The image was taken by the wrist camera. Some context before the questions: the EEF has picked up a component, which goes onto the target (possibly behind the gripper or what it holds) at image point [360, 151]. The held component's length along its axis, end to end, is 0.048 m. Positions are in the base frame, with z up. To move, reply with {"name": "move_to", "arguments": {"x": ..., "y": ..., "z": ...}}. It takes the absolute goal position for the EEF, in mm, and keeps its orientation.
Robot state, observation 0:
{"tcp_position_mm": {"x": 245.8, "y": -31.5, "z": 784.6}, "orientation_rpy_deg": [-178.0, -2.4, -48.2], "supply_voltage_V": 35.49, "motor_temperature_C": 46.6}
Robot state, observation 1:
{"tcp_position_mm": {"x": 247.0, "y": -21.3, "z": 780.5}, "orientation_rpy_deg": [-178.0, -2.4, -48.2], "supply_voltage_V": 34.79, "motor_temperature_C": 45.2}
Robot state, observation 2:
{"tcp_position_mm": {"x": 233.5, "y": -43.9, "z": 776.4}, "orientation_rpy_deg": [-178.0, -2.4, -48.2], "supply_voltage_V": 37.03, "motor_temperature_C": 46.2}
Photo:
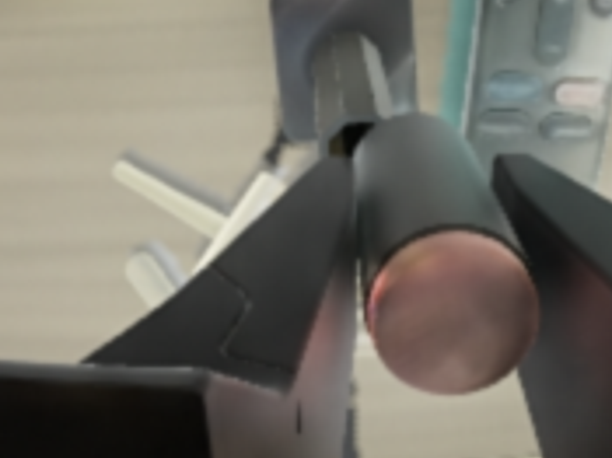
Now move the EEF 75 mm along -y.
{"name": "move_to", "arguments": {"x": 233.5, "y": -118.9, "z": 776.4}}

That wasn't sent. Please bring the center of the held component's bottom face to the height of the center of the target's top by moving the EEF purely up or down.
{"name": "move_to", "arguments": {"x": 233.5, "y": -43.9, "z": 764.7}}

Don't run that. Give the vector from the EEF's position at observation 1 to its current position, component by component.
{"x": -13.5, "y": -22.6, "z": -4.1}
